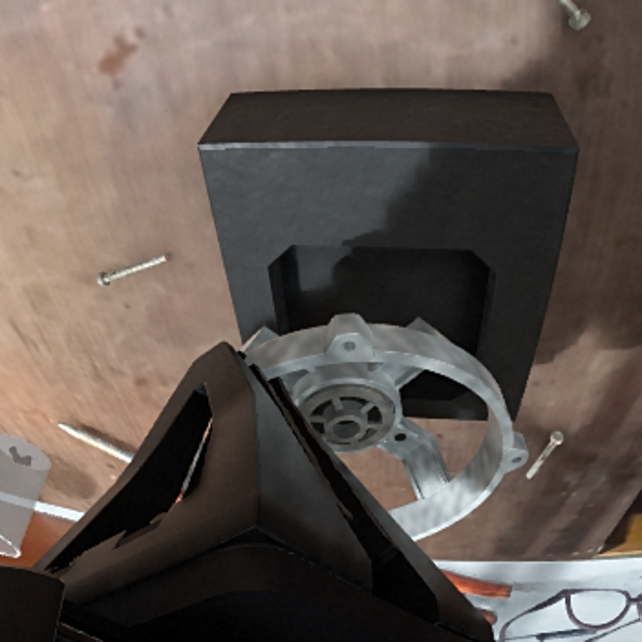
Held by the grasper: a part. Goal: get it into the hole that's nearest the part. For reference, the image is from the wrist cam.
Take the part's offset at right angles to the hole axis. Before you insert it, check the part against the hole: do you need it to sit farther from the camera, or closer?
Closer

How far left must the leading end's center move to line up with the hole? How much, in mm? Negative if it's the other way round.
-9.0

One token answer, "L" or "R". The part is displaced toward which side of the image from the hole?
L

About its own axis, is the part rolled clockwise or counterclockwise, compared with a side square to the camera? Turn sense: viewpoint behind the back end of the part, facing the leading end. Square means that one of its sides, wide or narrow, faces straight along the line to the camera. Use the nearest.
clockwise

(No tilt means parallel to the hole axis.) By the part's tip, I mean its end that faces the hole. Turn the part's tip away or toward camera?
toward

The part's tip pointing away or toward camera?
away

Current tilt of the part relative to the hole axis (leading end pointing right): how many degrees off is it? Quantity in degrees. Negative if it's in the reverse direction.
-10

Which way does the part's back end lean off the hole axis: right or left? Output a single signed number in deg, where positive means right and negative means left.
10
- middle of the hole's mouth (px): (381, 331)
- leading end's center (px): (343, 397)
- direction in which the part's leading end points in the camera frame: [0.04, -0.56, 0.83]
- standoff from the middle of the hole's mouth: 24.6 mm
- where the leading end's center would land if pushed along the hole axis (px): (352, 337)
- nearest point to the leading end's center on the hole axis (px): (374, 392)
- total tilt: 12°
